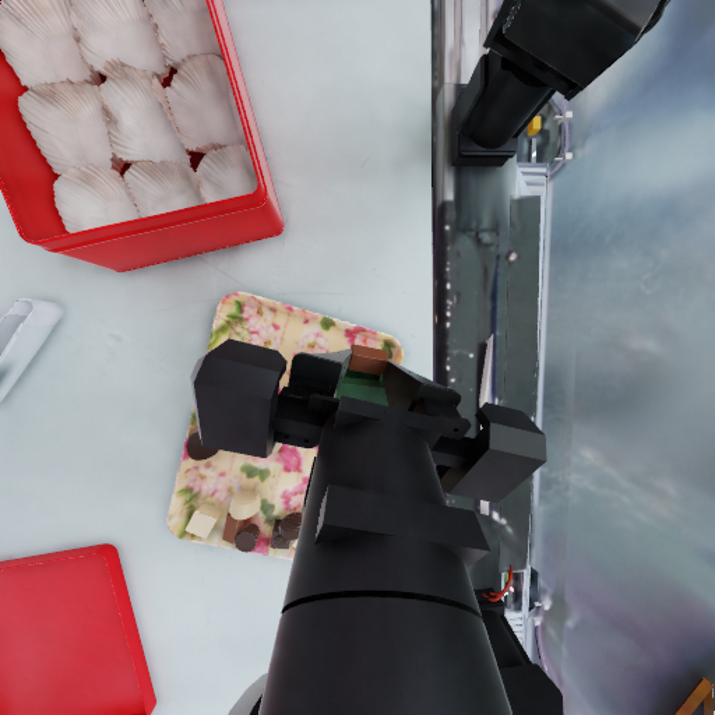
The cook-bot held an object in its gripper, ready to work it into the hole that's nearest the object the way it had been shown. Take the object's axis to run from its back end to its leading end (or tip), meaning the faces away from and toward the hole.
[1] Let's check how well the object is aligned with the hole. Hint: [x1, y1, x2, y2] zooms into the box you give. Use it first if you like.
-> [270, 300, 410, 440]
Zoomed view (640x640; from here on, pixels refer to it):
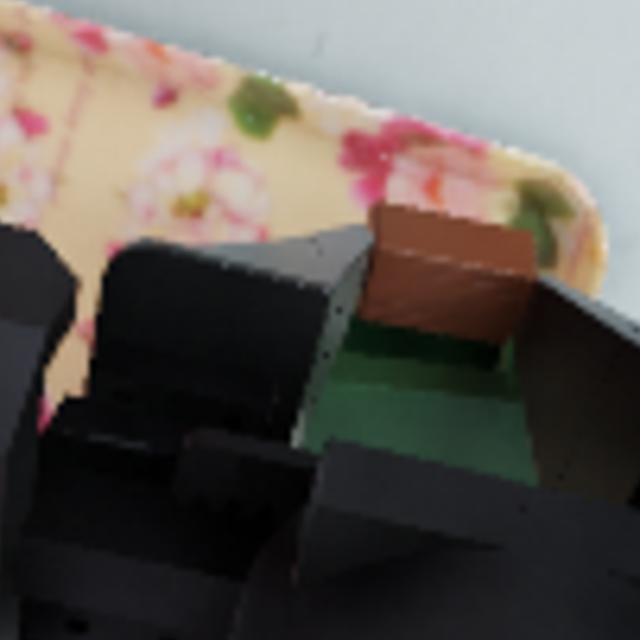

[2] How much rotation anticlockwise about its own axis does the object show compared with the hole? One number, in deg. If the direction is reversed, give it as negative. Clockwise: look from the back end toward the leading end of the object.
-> 4

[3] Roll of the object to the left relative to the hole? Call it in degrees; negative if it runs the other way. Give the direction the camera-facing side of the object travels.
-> -4

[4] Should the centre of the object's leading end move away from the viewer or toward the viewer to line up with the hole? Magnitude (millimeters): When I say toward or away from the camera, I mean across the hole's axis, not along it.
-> Hard to tell from this view: probably between 7.0 mm toward and 5.0 mm away. A closer look or another angle would help.

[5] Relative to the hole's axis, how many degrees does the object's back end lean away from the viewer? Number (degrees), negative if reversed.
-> -9

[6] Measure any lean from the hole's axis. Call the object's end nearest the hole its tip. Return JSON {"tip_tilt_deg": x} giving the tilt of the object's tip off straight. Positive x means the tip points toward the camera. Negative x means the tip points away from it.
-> {"tip_tilt_deg": -9}

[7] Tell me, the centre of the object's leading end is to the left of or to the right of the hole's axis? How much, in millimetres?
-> 0.0 mm

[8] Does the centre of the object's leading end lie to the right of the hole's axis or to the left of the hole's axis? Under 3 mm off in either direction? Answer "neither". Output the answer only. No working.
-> neither

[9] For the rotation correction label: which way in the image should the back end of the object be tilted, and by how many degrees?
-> Left, 8°

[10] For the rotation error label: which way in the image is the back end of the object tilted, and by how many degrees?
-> Right, 8°

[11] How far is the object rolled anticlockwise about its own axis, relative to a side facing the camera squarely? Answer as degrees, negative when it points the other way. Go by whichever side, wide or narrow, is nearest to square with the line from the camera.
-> 16

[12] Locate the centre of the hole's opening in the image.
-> (424,341)

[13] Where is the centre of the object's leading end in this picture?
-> (429,314)

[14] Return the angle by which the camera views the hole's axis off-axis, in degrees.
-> 59

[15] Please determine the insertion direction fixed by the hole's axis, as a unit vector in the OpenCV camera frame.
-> [-0.13, 0.89, 0.44]

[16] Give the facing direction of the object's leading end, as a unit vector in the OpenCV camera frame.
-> [-0.26, 0.77, 0.58]

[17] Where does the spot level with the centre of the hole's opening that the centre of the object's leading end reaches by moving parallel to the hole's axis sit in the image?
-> (424,342)
